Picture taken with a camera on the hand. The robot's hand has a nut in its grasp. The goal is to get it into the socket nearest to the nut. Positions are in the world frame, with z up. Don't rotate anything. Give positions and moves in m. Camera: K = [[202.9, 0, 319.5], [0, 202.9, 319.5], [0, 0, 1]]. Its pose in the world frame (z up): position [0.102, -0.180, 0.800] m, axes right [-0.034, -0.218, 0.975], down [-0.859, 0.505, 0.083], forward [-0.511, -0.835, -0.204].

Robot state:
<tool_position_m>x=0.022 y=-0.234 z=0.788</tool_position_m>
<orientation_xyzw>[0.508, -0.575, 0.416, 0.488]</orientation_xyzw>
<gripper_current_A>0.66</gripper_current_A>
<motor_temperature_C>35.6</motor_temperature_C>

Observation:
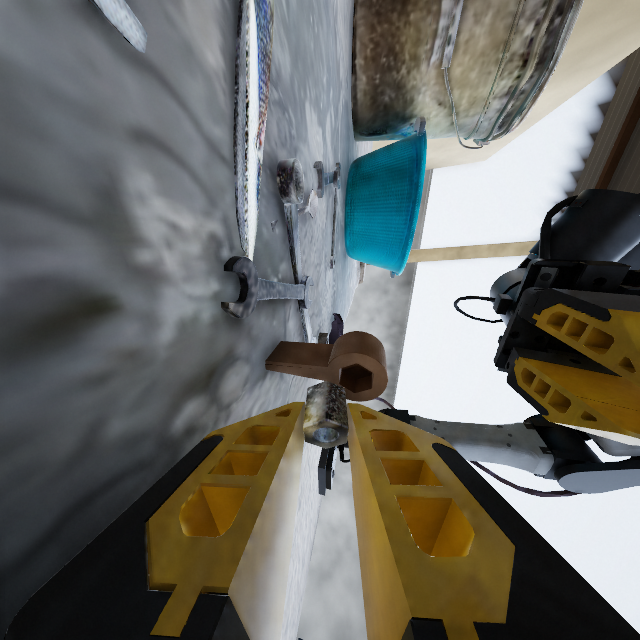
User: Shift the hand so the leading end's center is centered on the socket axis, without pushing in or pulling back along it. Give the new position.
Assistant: x=0.018 y=-0.234 z=0.801
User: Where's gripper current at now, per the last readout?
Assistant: 0.66 A
